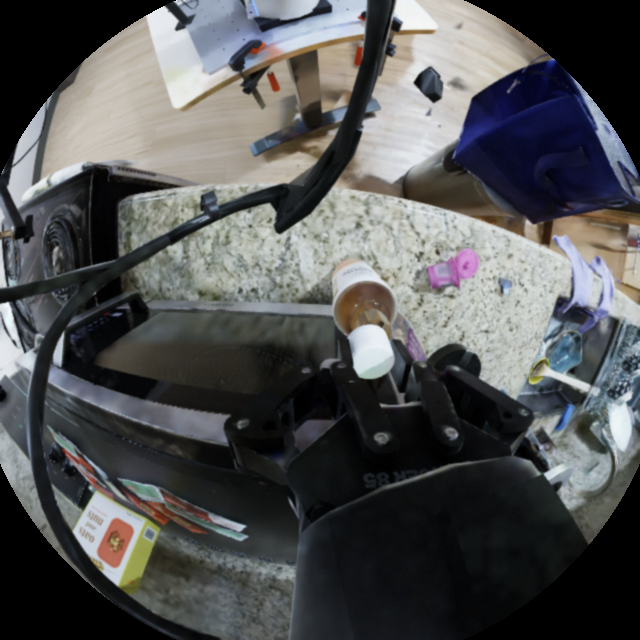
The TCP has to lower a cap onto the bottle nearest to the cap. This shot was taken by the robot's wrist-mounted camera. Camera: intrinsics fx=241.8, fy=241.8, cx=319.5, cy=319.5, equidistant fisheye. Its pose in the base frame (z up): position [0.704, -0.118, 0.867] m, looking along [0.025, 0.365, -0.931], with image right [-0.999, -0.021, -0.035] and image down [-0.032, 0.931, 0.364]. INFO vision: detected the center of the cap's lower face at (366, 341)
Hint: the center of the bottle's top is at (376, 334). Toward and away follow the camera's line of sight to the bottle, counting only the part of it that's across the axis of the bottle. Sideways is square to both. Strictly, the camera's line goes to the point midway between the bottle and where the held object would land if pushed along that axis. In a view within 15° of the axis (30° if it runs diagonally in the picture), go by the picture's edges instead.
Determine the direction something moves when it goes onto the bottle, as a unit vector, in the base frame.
[0.00, 0.00, -1.00]

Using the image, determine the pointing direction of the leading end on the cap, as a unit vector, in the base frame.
[0.00, -0.22, -0.98]

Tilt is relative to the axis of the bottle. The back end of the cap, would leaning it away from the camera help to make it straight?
No

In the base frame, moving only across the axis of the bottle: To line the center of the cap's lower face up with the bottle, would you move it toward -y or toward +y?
-y

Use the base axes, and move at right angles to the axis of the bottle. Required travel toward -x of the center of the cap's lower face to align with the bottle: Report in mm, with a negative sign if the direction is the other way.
8

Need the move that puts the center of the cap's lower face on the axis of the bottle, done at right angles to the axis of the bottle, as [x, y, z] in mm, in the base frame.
[-8.0, -2.9, 0.0]
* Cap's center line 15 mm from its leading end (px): (369, 355)
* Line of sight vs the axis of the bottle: 27.0°
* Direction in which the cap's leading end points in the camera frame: [0.04, -0.56, 0.83]
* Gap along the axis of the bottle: 7 mm
